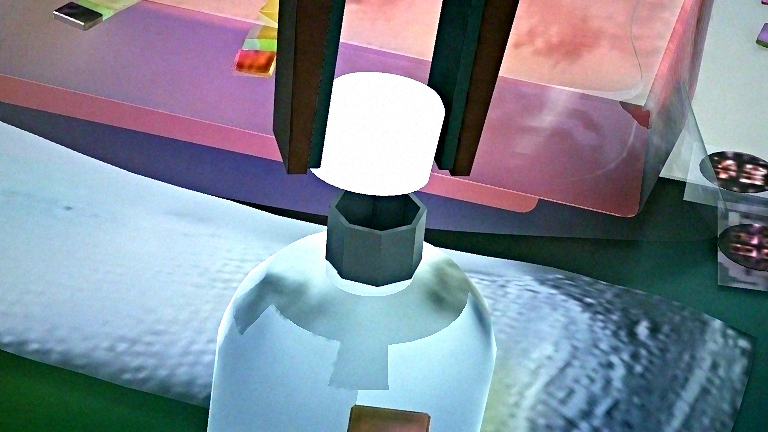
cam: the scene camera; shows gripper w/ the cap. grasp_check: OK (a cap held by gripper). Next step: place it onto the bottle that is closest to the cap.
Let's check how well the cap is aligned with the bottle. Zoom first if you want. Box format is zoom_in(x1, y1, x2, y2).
zoom_in(250, 20, 610, 380)
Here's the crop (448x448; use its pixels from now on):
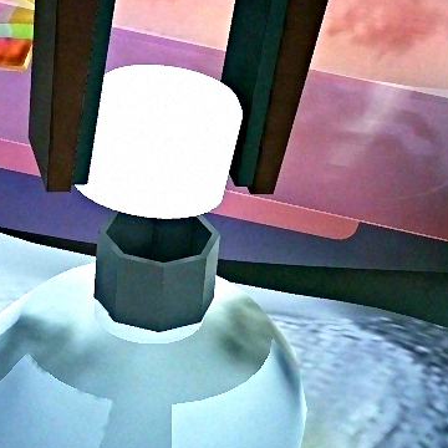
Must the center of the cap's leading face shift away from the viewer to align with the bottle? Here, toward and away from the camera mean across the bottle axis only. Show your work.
Leading end at (147, 184), bottle at (158, 233)
Gap along the axis ≈ 18.8 mm
Pushed straight on, it lands at (141, 269)
Its miss has a component of 37.4 px toward the viewer
Scale that way ≈ 2.86 px/mm
Offset = 37.4 / 2.86 = 13.1 mm
=> Yes
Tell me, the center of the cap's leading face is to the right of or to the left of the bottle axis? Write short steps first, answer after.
Leading end at (147, 184), bottle at (158, 233)
Gap along the axis ≈ 18.8 mm
Pushed straight on, it lands at (141, 269)
Its miss has a component of 14.4 px to the left
Scale that way ≈ 5.27 px/mm
Offset = 14.4 / 5.27 = 2.7 mm
=> Left
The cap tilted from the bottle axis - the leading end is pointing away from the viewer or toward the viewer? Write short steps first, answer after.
Leading end at (147, 184)
10 mm back along its center line: (155, 134)
If it were straight, that would be at (151, 136)
The difference has a component of 3.1 px away from the viewer
At about 2.77 px/mm, that's 3.1 / 2.77 = 1.1 mm
Its tail end leans asin(1.1 / 10) = 6° that way, so its leading end points toward the viewer
=> Toward
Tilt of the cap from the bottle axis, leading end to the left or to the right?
Left
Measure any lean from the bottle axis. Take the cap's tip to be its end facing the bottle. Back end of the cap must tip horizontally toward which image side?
Left
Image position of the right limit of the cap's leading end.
(223, 194)
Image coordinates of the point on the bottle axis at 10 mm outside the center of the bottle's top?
(162, 189)
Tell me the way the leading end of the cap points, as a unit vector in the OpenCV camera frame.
[-0.14, 0.89, 0.44]
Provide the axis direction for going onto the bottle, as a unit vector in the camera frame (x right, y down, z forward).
[-0.07, 0.84, 0.54]
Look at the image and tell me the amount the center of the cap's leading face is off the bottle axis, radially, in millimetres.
13.3 mm
